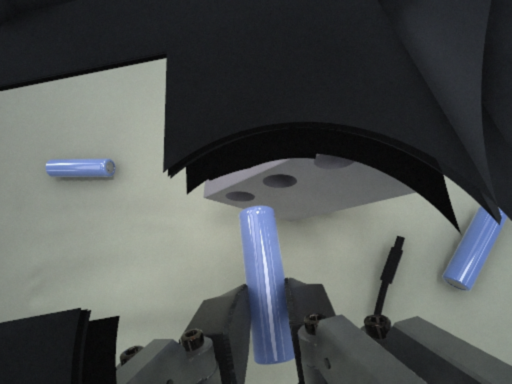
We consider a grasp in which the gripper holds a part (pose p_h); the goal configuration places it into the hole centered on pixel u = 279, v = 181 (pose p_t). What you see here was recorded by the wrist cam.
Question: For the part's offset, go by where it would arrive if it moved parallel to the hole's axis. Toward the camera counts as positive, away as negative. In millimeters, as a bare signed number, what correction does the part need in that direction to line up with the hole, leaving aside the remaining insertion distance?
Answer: -11
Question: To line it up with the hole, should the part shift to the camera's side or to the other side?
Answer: the other side
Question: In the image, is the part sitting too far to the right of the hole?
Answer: No
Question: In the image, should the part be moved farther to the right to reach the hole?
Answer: Yes
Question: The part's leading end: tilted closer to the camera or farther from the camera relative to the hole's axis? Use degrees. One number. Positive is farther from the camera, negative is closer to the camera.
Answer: 2
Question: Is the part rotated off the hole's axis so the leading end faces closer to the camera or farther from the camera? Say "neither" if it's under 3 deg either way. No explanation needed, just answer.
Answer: neither
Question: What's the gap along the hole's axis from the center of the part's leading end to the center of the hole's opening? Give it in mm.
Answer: 21 mm
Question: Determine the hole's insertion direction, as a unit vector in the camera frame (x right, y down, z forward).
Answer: [0.03, -0.93, 0.36]
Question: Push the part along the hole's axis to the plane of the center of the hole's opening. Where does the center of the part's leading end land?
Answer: [257, 173]
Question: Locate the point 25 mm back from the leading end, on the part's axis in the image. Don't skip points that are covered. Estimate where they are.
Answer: [262, 261]
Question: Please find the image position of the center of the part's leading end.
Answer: [256, 211]
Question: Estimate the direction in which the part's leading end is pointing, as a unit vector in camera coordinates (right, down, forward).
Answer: [-0.13, -0.91, 0.39]
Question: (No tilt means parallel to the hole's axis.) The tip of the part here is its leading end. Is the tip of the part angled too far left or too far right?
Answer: Too far left
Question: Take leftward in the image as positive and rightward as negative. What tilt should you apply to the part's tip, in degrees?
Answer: -9°
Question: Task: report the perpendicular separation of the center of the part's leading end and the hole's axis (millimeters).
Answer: 17
